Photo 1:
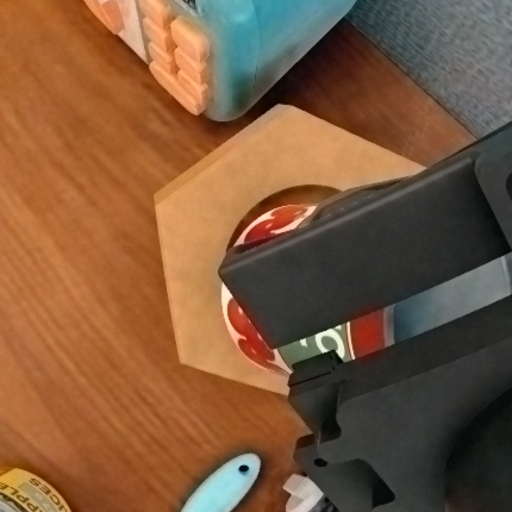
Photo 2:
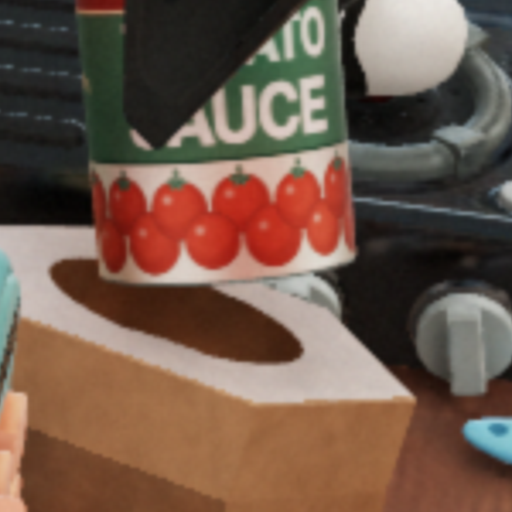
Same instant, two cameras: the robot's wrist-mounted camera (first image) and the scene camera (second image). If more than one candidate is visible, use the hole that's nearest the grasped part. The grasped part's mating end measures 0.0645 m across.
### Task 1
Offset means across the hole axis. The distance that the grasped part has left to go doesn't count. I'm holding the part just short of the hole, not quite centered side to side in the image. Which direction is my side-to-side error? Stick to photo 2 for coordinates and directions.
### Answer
Rightward.
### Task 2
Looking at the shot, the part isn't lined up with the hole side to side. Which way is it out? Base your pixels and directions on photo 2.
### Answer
Right
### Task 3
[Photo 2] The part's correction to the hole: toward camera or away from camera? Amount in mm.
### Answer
Away from camera, 2.7 mm.
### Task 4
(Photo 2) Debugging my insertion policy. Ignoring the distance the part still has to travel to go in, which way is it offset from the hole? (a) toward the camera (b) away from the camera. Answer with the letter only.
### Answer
a
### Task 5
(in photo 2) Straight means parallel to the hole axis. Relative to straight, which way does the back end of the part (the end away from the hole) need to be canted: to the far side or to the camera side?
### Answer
Camera side
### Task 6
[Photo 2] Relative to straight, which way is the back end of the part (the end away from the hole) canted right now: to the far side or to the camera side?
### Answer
Far side
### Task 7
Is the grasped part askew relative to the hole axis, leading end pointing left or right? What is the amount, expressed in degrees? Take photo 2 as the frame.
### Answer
23 deg right
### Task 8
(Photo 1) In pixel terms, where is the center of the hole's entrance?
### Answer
(308, 267)
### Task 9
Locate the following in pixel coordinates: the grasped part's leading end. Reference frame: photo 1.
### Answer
(297, 290)
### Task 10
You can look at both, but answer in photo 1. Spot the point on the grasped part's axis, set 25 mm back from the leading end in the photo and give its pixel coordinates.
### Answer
(340, 296)
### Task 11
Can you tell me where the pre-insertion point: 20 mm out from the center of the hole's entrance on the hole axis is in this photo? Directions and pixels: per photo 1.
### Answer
(323, 282)
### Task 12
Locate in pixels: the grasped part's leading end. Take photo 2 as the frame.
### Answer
(227, 267)
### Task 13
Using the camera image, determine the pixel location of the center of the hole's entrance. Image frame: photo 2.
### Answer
(176, 309)
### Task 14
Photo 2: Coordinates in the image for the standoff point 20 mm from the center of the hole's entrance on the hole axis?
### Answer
(200, 236)
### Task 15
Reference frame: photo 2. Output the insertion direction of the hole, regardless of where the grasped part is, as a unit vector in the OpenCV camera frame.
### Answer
[-0.30, 0.93, 0.21]
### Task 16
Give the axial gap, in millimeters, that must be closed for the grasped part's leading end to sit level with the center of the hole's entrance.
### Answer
15.4 mm
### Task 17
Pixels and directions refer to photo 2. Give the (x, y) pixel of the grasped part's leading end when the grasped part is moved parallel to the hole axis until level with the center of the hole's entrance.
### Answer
(208, 323)
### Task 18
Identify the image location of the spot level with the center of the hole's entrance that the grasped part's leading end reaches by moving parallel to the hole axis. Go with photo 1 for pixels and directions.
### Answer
(287, 278)
